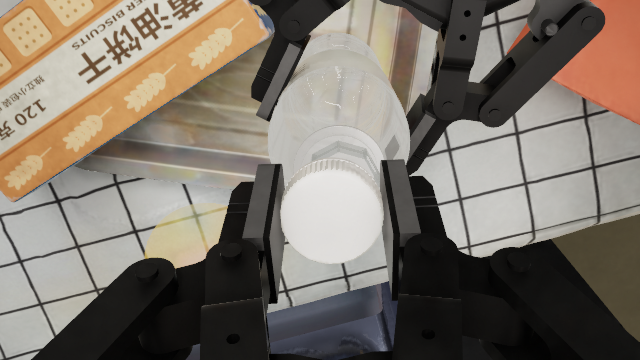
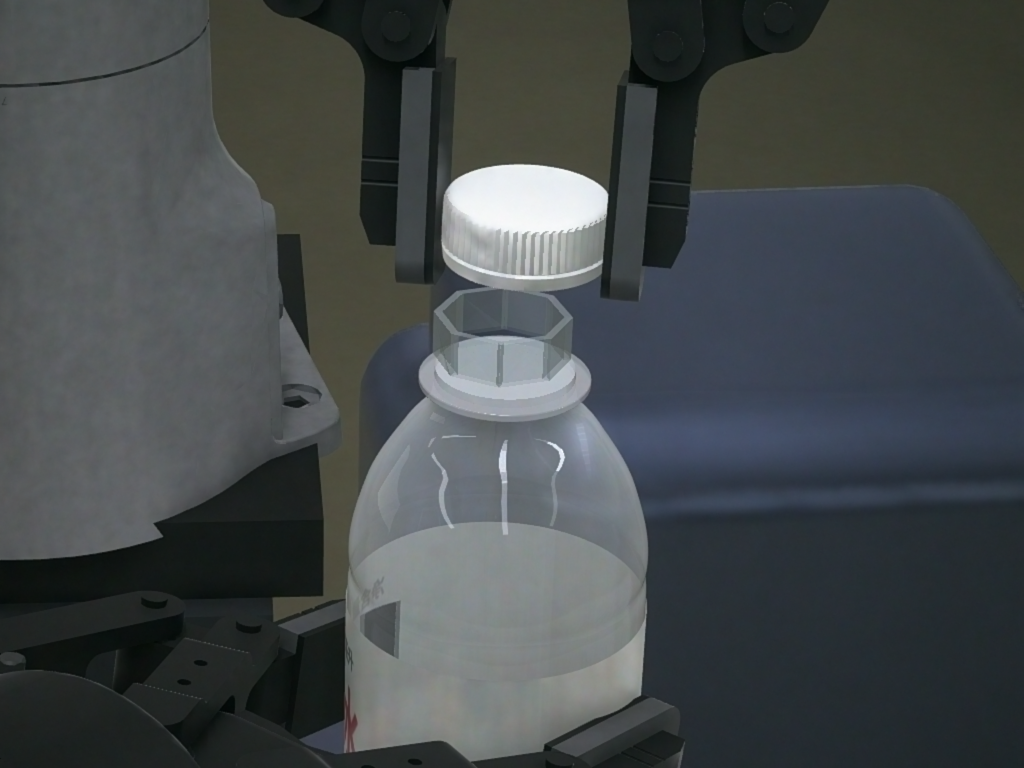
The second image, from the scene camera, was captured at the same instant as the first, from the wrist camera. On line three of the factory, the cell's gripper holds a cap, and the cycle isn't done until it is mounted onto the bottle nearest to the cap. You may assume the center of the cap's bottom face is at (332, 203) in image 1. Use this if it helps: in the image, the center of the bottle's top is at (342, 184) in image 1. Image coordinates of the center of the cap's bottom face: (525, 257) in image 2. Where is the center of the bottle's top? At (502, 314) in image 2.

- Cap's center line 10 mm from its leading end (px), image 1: (331, 216)
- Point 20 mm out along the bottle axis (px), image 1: (343, 207)
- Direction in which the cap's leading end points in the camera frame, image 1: [0.03, -0.34, 0.94]
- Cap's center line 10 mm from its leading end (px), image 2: (527, 205)
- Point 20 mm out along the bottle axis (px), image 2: (506, 210)
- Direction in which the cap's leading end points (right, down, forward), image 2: [-0.05, 0.89, 0.45]
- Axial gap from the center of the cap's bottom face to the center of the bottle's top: 1.03 cm
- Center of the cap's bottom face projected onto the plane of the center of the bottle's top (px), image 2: (523, 310)
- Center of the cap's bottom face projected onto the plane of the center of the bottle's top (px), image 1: (332, 191)
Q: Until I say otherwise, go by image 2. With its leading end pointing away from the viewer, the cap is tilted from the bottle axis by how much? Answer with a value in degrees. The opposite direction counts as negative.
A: -0.9
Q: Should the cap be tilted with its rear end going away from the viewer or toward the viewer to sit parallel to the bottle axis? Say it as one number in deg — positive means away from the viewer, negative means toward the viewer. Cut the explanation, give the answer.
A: -0.9
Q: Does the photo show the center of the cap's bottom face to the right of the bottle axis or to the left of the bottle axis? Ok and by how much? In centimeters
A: 0.36 cm right
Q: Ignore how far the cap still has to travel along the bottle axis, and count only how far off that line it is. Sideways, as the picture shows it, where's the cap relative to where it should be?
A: Too far right
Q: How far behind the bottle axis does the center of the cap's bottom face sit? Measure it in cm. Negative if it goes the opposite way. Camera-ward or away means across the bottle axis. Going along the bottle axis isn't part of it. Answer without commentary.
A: 0.20
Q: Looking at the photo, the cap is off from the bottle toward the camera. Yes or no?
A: No
